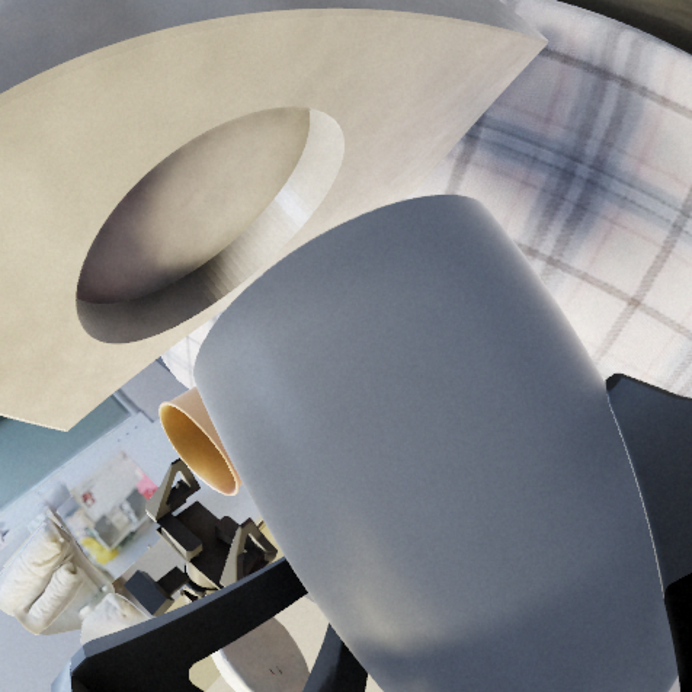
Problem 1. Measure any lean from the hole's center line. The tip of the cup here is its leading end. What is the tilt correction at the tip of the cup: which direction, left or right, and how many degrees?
Left, 10°
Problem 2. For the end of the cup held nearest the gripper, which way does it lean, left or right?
left
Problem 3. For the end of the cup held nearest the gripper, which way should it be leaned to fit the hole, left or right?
right
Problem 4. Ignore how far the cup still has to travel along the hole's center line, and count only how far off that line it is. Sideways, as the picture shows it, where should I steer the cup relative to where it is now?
Further left
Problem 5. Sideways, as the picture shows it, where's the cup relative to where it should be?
Too far right
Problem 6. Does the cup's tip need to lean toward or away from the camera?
It needs to lean toward the camera.
